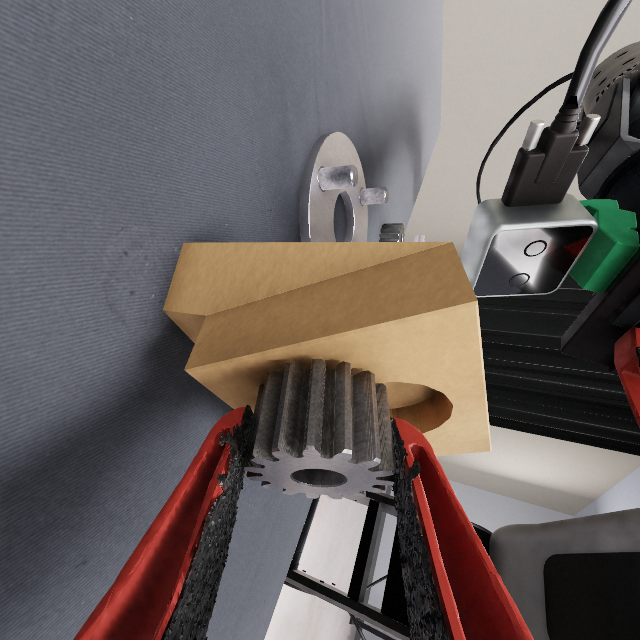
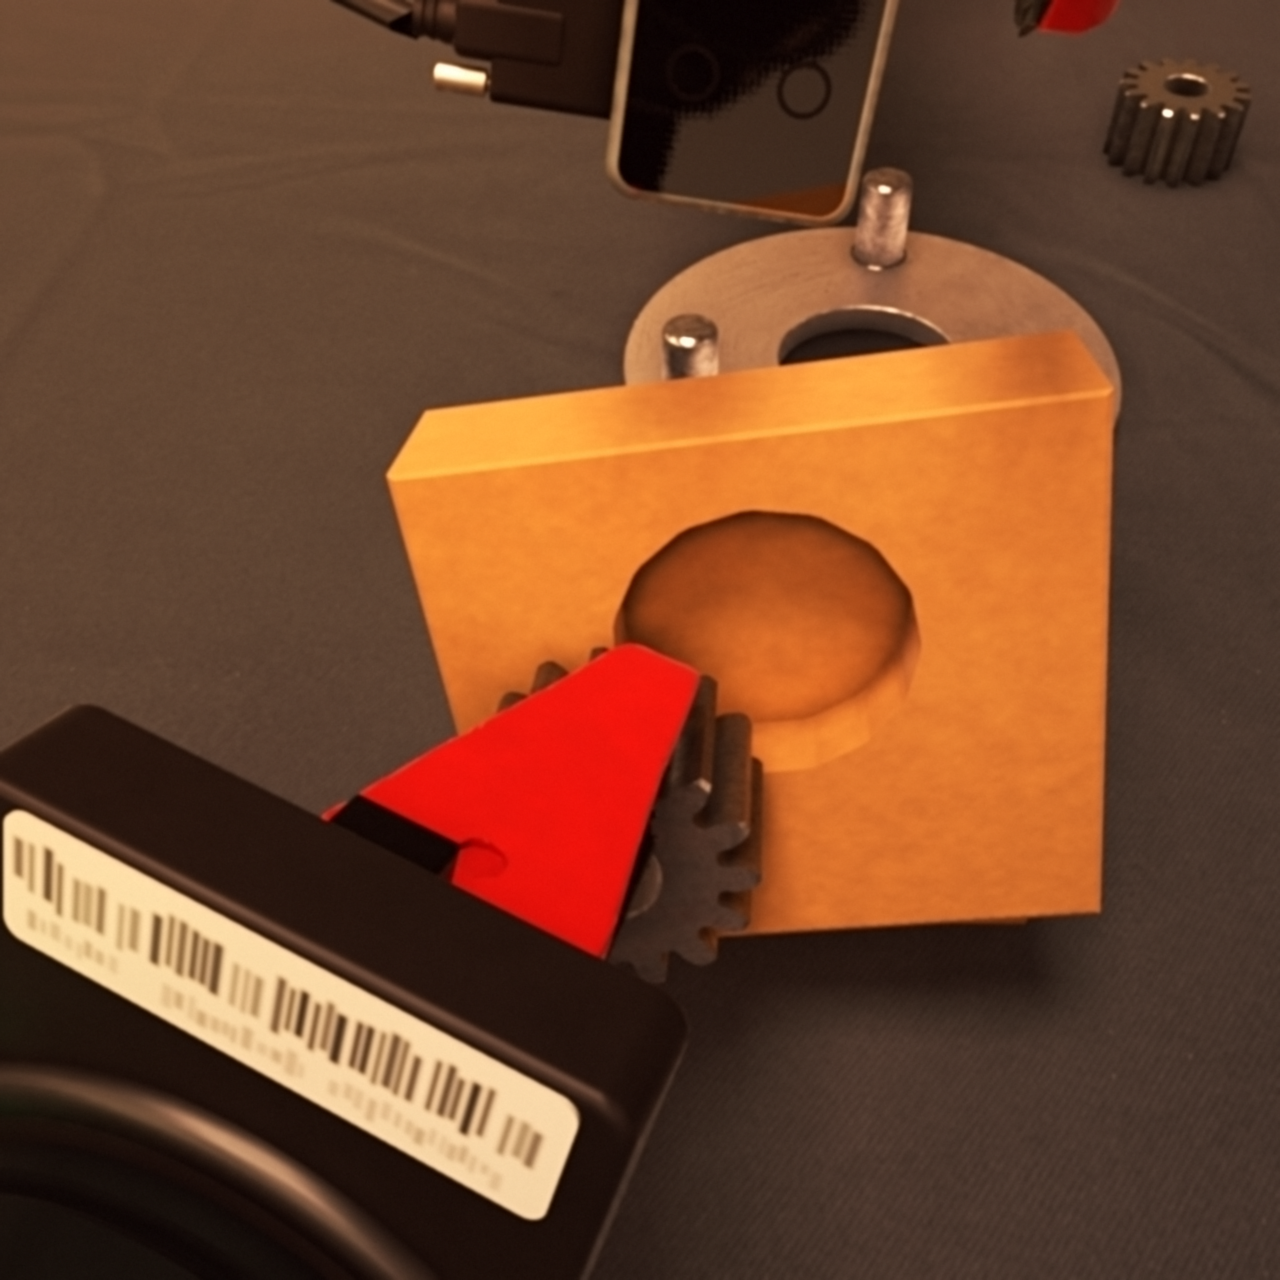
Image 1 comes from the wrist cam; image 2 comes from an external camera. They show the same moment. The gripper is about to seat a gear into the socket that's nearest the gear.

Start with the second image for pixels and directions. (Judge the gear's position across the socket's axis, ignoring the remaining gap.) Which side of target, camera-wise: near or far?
Far.

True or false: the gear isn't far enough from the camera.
False

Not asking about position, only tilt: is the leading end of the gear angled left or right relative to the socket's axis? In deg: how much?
right, 1 degree
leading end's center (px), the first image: (323, 395)
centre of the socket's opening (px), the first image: (389, 414)
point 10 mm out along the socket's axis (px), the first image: (392, 441)
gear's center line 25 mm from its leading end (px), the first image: (318, 476)
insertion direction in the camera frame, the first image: [0.05, -0.73, 0.68]
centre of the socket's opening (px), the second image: (765, 649)
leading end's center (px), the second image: (623, 763)
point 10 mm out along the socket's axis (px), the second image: (765, 687)
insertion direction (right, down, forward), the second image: [0.08, -0.51, 0.86]
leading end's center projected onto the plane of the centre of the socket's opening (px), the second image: (624, 755)
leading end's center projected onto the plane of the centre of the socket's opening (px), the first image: (323, 390)

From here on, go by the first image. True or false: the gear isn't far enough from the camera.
True
